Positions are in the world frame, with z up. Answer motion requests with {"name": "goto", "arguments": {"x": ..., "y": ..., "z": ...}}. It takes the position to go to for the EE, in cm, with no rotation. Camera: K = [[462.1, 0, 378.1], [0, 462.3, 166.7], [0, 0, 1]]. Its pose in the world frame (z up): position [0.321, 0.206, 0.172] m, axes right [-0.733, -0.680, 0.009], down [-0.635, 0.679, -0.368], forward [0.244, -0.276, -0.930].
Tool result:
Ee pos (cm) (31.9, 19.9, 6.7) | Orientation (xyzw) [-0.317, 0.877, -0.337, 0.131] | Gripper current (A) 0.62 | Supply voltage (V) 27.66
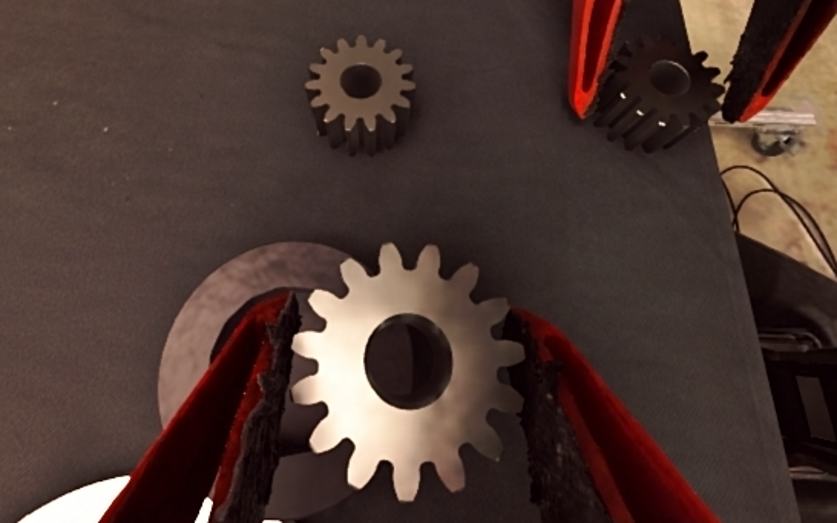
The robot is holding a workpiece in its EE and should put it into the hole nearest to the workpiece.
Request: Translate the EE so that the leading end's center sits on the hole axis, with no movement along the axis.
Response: {"name": "goto", "arguments": {"x": 33.9, "y": 22.1, "z": 6.7}}

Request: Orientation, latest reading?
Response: [-0.317, 0.877, -0.337, 0.131]
